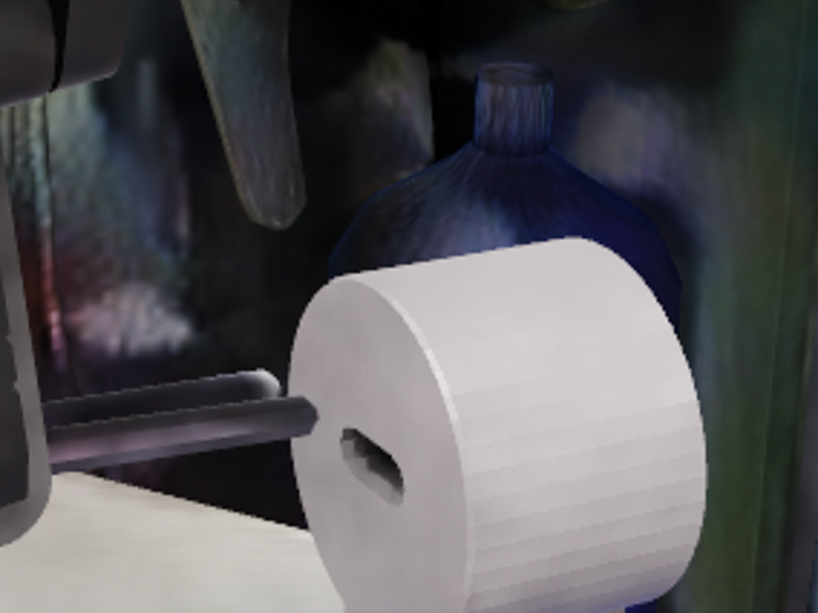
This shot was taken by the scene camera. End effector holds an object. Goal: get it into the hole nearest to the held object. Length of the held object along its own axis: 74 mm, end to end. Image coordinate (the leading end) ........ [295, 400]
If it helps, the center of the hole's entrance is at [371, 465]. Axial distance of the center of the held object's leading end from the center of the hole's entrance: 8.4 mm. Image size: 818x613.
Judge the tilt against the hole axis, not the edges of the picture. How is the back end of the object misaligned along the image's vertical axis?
Tilted up

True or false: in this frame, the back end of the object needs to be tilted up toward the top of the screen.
False

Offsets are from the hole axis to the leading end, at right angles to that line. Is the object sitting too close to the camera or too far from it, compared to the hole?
Too close

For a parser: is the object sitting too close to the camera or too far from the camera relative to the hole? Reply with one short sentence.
It is too close to the camera.
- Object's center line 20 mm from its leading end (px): [100, 429]
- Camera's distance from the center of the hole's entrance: 23.8 cm
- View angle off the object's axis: 64.6°
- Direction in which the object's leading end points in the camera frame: [0.91, -0.08, 0.41]
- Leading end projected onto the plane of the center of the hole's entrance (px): [374, 385]
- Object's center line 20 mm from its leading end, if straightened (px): [99, 437]
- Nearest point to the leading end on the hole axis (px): [294, 481]
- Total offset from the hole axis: 8.4 mm
